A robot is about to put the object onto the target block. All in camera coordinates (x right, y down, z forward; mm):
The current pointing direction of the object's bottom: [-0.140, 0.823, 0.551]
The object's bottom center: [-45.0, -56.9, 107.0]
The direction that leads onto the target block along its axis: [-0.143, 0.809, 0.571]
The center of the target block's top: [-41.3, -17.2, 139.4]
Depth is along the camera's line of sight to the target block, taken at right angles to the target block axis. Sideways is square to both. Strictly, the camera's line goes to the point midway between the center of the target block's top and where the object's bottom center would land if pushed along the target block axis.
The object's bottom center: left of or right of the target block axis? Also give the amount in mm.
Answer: left, 12 mm

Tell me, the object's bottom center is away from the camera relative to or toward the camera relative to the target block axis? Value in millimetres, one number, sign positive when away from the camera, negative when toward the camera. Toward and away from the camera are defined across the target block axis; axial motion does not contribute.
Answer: 0

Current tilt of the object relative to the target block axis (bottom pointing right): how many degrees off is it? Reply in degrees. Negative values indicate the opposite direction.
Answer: 0

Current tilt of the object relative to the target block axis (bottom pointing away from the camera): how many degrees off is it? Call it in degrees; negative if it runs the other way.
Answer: -1
